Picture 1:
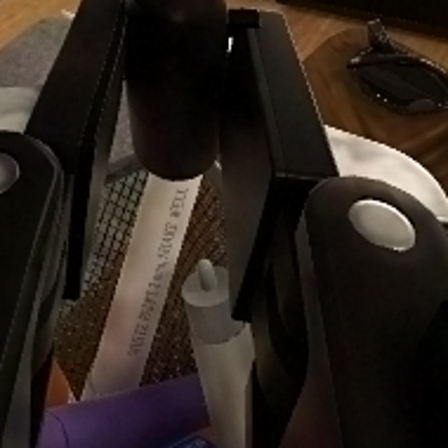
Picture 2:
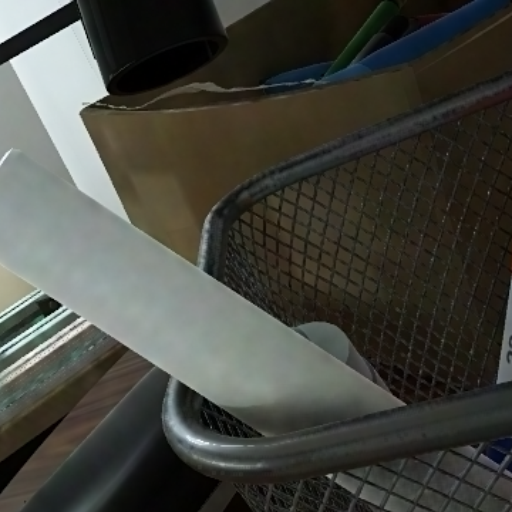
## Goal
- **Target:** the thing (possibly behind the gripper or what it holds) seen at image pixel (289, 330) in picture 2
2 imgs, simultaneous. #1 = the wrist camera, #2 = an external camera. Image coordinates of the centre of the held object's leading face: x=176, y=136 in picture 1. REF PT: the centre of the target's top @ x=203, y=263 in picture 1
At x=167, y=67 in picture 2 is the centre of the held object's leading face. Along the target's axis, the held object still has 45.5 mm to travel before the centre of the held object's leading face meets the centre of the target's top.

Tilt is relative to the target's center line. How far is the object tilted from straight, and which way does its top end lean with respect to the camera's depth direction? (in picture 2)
24 degrees, top end away from the camera
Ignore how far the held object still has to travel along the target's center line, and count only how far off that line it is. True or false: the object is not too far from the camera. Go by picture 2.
False
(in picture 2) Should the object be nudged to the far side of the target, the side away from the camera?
No
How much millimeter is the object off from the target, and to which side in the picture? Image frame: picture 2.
1.0 mm to the left
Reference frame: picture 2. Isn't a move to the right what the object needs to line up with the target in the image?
Yes
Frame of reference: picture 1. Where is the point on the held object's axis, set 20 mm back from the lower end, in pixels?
x=176, y=90
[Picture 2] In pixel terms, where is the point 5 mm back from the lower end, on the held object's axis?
x=155, y=35
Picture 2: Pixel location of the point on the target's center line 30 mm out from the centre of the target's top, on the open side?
x=217, y=165
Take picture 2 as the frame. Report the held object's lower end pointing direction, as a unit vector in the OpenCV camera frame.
[0.33, 0.94, -0.04]
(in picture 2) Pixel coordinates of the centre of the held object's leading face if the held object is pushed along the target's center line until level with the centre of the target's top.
x=279, y=324
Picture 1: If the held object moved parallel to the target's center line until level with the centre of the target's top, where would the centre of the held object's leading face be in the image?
x=214, y=270
